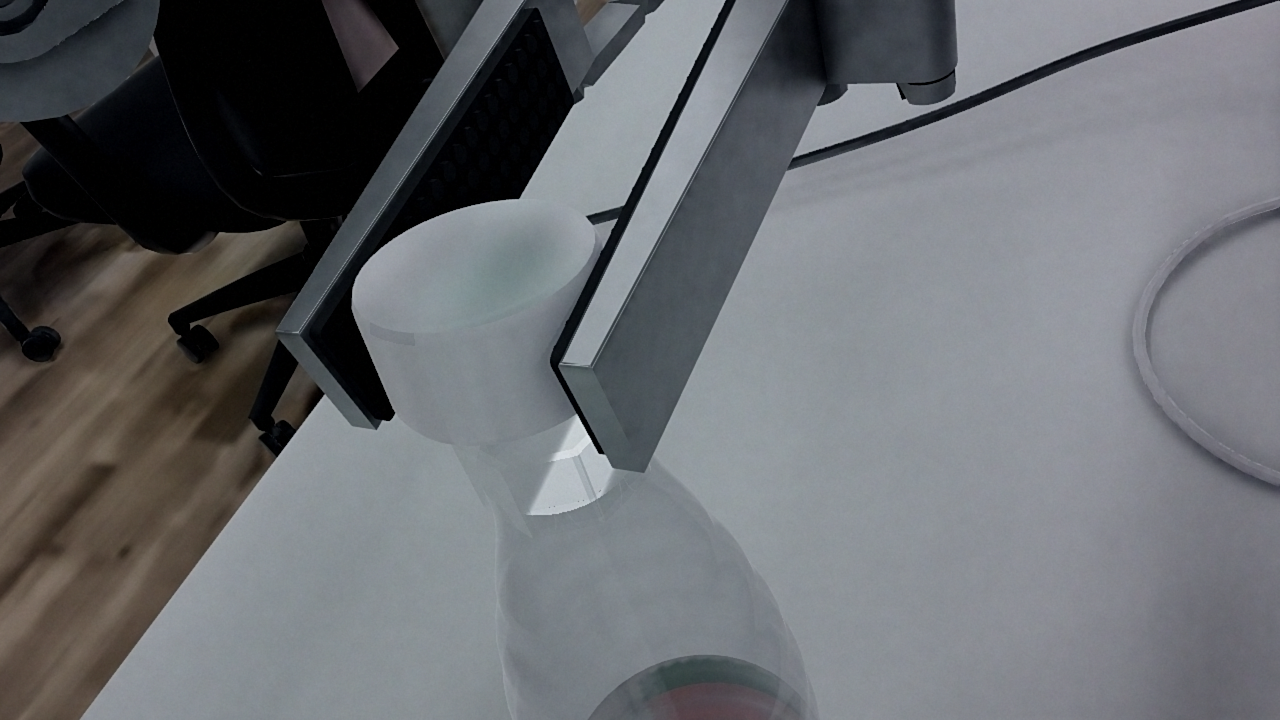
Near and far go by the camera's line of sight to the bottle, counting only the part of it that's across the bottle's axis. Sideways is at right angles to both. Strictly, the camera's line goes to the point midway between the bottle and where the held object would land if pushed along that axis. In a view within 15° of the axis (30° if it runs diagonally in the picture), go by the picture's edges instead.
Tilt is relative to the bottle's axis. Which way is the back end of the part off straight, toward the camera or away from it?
Away from the camera, by 6°.
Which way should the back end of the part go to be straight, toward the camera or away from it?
Toward the camera, by 6°.
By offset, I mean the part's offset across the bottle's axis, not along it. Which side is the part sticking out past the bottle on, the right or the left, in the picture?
left
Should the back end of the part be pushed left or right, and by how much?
Left, 5°
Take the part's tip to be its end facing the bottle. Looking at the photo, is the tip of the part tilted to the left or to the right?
To the left.
